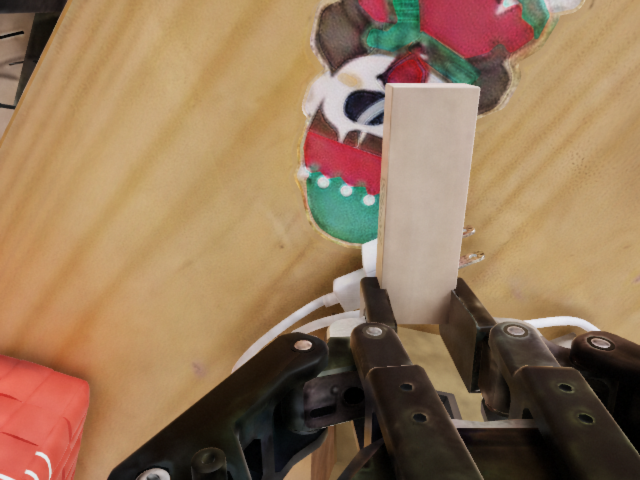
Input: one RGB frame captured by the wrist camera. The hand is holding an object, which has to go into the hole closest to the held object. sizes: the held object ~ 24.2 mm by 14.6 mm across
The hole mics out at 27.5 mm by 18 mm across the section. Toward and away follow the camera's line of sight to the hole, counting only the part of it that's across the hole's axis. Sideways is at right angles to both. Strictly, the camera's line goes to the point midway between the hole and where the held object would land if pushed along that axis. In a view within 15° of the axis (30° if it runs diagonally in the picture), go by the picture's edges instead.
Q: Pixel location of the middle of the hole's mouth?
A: (417,406)
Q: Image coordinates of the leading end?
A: (411,313)
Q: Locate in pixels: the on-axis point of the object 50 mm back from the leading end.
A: (423,170)
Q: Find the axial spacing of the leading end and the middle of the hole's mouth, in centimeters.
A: 3.7 cm
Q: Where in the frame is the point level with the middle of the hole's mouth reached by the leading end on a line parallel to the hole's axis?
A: (380,393)
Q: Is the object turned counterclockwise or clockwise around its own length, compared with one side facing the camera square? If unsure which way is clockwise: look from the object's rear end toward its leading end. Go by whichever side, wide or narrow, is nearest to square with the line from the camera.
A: counterclockwise
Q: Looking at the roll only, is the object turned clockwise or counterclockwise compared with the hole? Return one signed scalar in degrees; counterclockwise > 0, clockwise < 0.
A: 0
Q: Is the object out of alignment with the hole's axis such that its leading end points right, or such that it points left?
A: right
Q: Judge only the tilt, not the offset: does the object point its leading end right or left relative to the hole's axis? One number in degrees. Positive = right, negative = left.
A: +14
